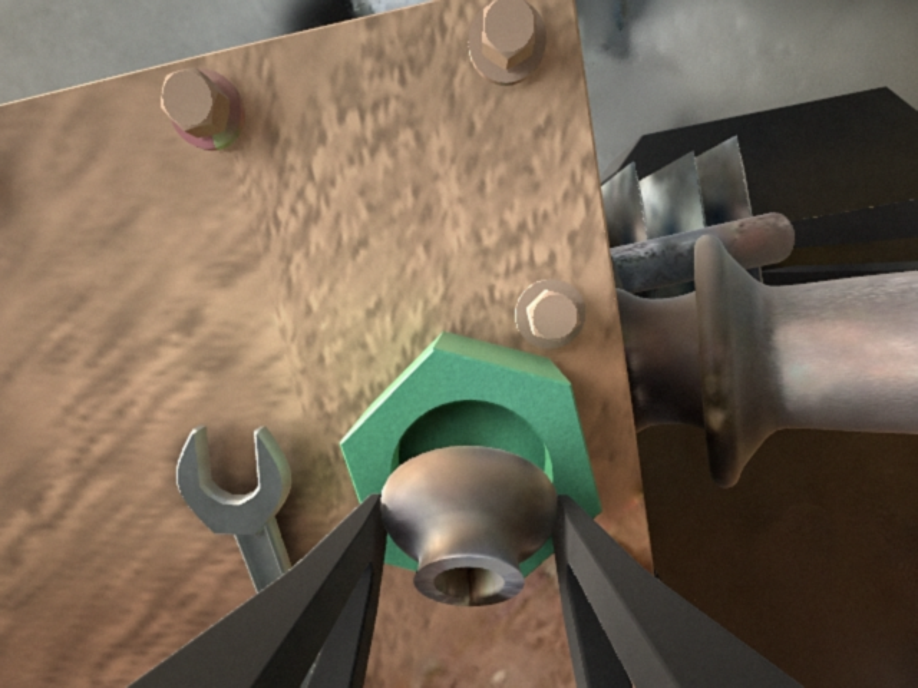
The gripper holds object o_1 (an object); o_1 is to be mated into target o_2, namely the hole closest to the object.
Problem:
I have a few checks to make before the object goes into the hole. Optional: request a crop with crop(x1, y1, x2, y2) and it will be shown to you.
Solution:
crop(310, 330, 590, 610)
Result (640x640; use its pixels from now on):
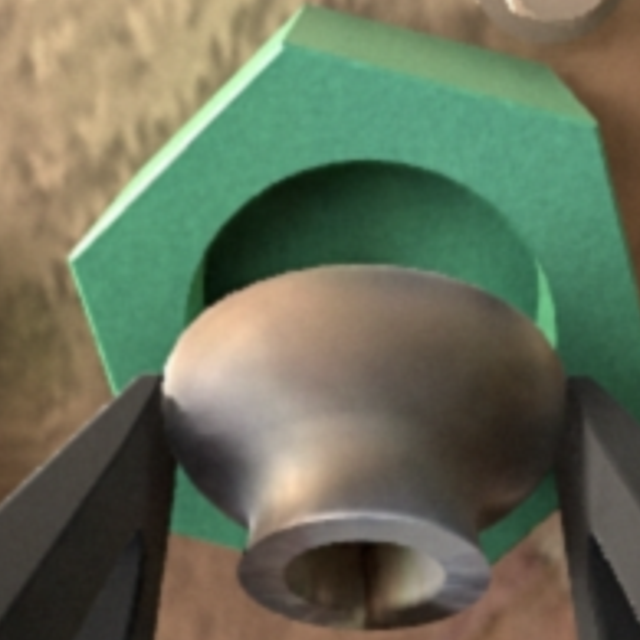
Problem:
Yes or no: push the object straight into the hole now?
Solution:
No. Swing the object's rear end 28° to the near side, pivoting on its leading end. Then guide it straight in.
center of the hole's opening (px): (368, 338)
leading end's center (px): (364, 380)
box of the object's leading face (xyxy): [170, 255, 559, 478]
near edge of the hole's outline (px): (374, 159)
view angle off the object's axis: 57°
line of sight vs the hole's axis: 27°
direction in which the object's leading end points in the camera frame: [0.02, -0.60, 0.80]
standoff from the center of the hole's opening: 10.9 mm
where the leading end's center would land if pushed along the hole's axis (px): (365, 333)
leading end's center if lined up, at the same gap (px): (366, 385)
